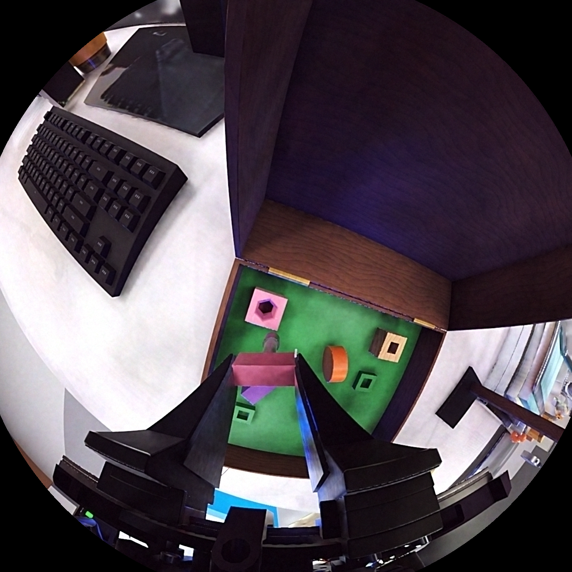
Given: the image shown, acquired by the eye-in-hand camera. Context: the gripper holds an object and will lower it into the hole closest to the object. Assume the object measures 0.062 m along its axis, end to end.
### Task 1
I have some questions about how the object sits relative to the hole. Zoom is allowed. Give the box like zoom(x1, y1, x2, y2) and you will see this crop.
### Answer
zoom(220, 250, 350, 380)
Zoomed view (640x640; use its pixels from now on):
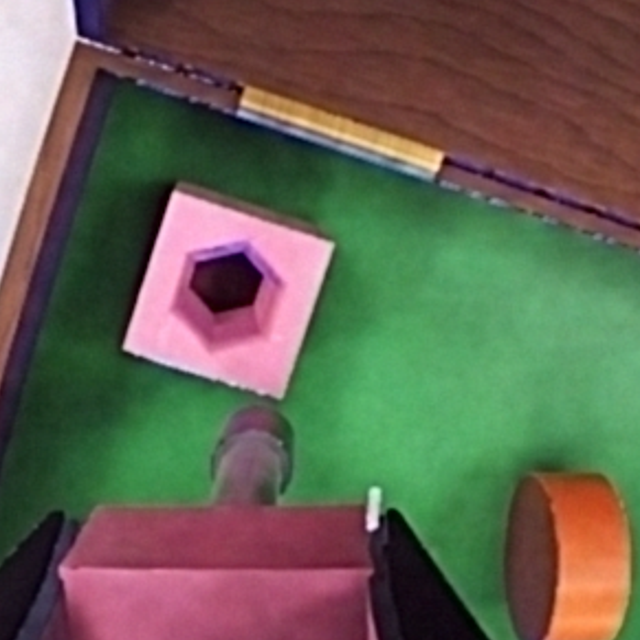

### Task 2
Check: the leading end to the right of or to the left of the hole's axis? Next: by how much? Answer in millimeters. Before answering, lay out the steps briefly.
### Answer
Leading end at (257, 440), hole at (227, 297)
Gap along the axis ≈ 7.4 mm
Pushed straight in, it lands at (255, 426)
Its miss has a component of 26.0 px to the right
Scale that way ≈ 6.44 px/mm
Offset = 26.0 / 6.44 = 4.0 mm
Answer: right, 4.0 mm

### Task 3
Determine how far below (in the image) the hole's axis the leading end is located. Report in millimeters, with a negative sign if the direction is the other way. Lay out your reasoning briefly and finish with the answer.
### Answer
Leading end at (257, 440), hole at (227, 297)
Gap along the axis ≈ 7.4 mm
Pushed straight in, it lands at (255, 426)
Its miss has a component of 129.1 px toward the bottom of the picture
Scale that way ≈ 6.23 px/mm
Offset = 129.1 / 6.23 = 20.7 mm
Answer: 20.7

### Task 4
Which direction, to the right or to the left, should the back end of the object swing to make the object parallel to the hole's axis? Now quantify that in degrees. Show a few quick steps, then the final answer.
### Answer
Leading end at (257, 440)
50 mm back along its center line: (227, 574)
If it were straight, that would be at (278, 581)
The difference has a component of 50.9 px to the left
At about 9.46 px/mm, that's 50.9 / 9.46 = 5.4 mm
Its back end leans asin(5.4 / 50) = 6° that way, so its leading end points to the right
Answer: right, 6°
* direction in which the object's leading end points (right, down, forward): [0.00, -0.05, 1.00]
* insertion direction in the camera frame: [-0.10, -0.06, 0.99]
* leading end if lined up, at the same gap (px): (228, 306)
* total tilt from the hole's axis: 6°
